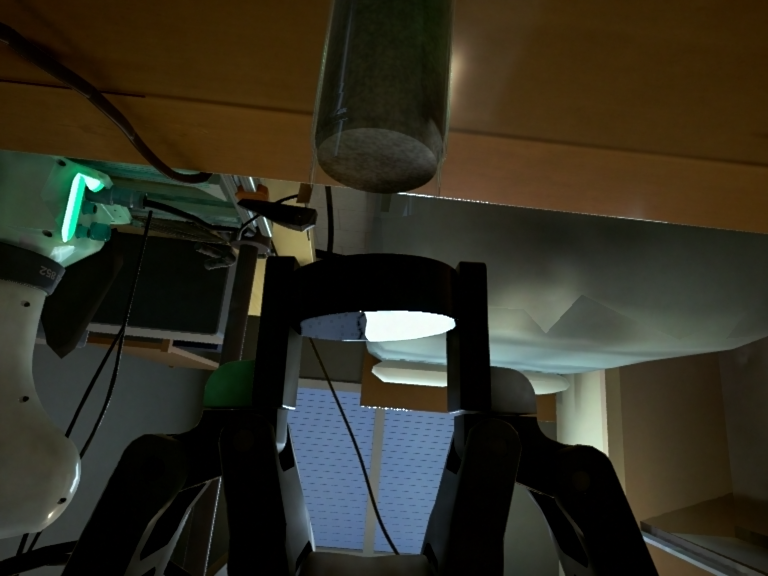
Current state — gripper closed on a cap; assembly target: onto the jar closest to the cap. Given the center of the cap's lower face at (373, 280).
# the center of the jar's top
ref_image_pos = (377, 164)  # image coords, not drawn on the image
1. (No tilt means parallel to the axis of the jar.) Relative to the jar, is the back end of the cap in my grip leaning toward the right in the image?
Yes
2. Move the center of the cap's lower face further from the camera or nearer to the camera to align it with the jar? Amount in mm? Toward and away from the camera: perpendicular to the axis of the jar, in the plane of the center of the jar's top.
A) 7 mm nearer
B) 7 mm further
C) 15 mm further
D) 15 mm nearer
B
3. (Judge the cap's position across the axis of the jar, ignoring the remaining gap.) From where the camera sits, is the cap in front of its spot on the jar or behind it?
in front
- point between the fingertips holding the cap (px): (376, 266)
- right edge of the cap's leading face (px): (455, 279)
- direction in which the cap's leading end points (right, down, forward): [-0.03, -0.96, 0.26]
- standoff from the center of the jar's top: 39 mm
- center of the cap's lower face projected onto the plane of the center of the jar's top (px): (386, 153)
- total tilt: 7°
